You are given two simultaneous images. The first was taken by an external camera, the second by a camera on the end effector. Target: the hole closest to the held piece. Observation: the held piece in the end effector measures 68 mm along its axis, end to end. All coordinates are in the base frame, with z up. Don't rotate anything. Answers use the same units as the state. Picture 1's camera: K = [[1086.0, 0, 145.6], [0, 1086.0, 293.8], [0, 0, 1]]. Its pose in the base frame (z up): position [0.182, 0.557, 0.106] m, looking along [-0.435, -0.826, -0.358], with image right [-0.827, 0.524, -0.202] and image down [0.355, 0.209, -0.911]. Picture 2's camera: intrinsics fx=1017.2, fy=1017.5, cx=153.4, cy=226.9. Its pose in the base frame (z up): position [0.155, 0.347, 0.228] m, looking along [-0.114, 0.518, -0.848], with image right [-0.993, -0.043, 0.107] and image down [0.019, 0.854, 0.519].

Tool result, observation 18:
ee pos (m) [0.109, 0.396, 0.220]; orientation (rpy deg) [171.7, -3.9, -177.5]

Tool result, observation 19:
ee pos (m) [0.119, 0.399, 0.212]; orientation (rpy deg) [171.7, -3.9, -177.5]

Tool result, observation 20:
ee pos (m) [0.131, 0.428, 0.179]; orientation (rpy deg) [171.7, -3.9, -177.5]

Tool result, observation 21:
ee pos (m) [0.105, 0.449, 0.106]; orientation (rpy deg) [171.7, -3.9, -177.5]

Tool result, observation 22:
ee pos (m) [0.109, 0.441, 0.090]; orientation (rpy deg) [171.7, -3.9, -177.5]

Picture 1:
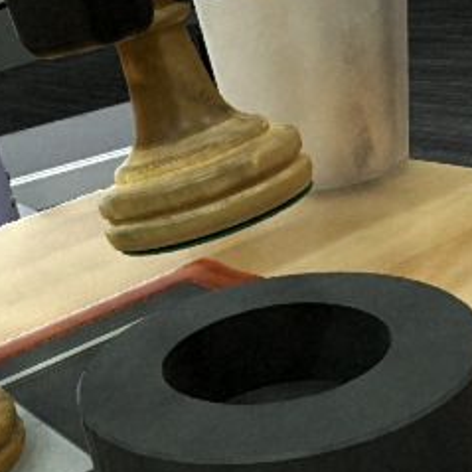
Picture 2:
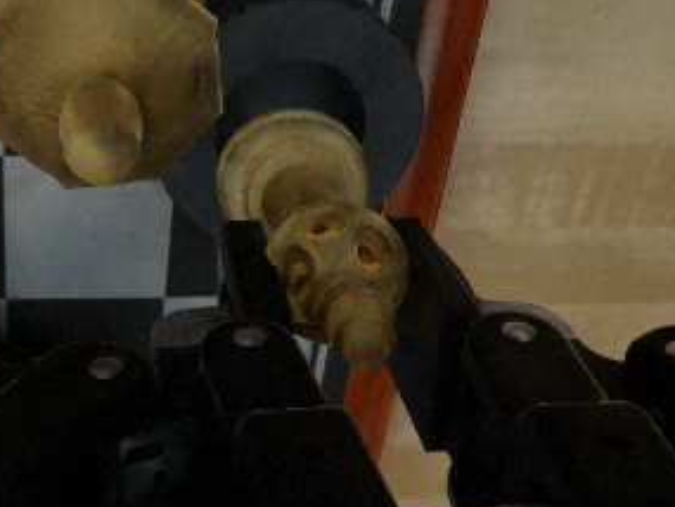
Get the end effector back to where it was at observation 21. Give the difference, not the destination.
[-0.004, 0.008, 0.016]
